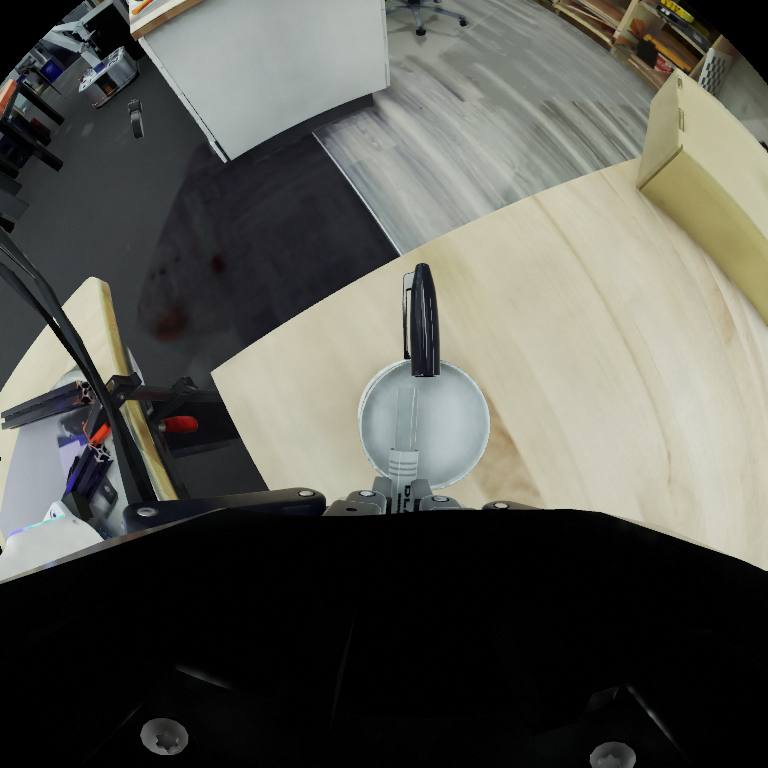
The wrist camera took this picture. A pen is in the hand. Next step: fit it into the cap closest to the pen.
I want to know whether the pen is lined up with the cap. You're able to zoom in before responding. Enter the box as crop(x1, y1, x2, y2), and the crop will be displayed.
crop(350, 360, 450, 460)
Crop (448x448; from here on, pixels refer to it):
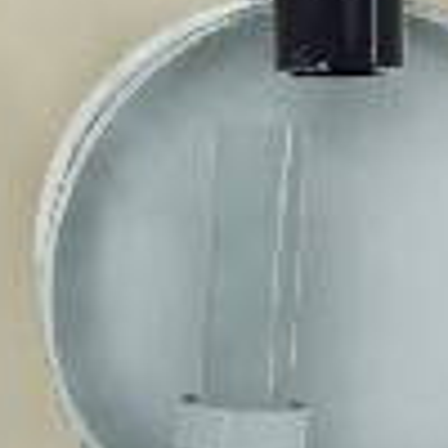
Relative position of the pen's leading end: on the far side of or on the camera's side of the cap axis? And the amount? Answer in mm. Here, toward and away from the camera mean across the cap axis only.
Can't tell exactly from this view: probably between 21.0 mm to the camera's side and 3.0 mm to the far side. A closer look or another angle would help.
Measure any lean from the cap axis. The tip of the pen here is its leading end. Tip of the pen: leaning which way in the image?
Right
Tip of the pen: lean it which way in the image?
Left
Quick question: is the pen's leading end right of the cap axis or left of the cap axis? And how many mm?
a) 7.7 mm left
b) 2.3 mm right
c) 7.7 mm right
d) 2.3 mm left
a
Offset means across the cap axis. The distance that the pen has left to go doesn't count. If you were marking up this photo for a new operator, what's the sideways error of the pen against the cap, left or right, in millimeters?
Left, 7.7 mm
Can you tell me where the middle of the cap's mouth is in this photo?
[339, 72]
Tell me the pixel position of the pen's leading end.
[260, 126]
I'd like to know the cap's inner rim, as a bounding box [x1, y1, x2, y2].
[286, 68, 393, 76]
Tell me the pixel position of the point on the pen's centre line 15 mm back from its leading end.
[251, 282]
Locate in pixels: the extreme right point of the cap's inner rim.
[393, 72]
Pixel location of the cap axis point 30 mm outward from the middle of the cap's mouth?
[342, 383]
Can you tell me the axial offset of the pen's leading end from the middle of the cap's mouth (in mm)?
5.1
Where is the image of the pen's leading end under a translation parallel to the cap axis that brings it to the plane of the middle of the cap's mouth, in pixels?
[259, 73]
